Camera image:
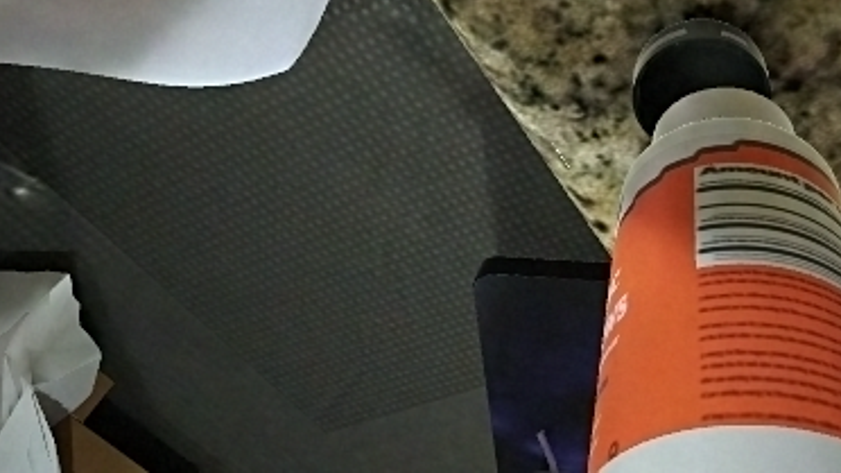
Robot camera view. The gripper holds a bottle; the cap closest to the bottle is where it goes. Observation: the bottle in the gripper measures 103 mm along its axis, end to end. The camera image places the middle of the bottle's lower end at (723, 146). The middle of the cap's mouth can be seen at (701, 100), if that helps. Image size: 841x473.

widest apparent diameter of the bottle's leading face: 143 px
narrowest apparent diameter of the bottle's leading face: 111 px
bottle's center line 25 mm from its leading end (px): (728, 215)

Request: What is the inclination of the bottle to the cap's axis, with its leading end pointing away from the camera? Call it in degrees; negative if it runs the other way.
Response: -3

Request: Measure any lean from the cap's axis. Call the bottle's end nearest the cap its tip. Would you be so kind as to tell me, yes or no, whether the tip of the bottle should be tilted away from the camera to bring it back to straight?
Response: Yes
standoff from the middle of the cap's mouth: 21 mm
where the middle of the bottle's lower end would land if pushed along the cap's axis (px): (717, 104)
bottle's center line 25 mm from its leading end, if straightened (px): (730, 211)

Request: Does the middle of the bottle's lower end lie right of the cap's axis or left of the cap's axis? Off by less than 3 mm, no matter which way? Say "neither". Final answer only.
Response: right

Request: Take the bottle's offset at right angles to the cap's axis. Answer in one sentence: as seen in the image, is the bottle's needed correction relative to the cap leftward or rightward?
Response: Its needed correction is leftward.

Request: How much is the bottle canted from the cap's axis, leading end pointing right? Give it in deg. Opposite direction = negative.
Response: 1

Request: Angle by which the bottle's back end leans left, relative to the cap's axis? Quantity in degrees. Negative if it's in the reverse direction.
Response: 1
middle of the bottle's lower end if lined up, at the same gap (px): (704, 142)
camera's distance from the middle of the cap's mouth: 19.4 cm
